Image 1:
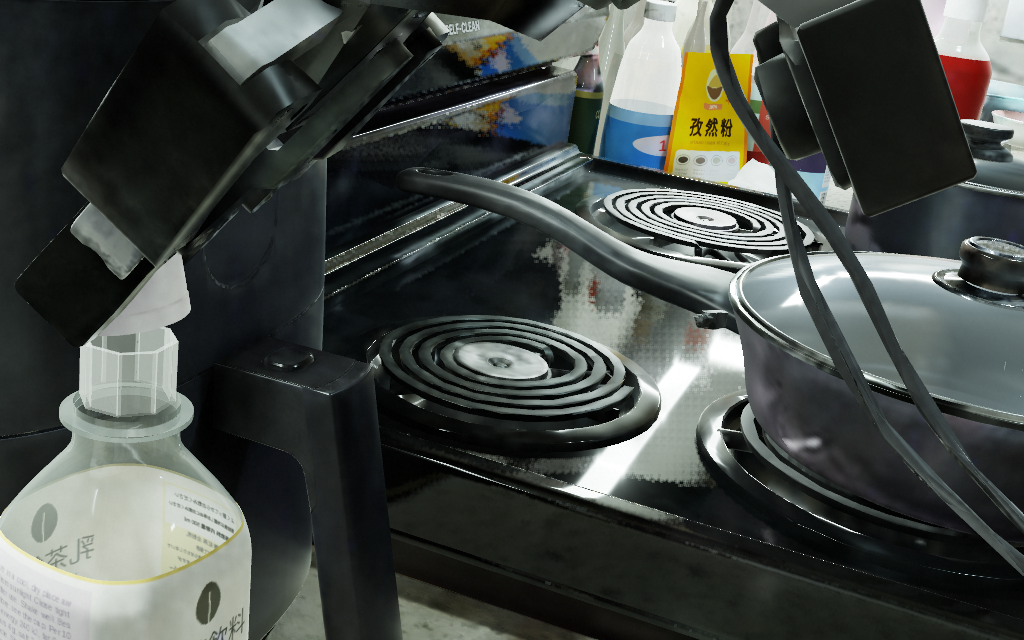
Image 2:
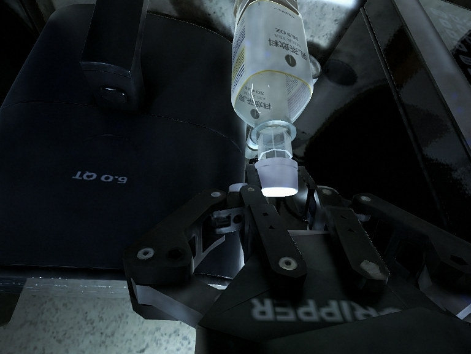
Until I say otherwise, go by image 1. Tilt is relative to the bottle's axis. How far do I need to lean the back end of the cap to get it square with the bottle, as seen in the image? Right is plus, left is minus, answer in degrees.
10°
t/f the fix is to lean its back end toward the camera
true
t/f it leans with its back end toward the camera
false
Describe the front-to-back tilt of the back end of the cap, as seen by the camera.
Leaning away from the camera
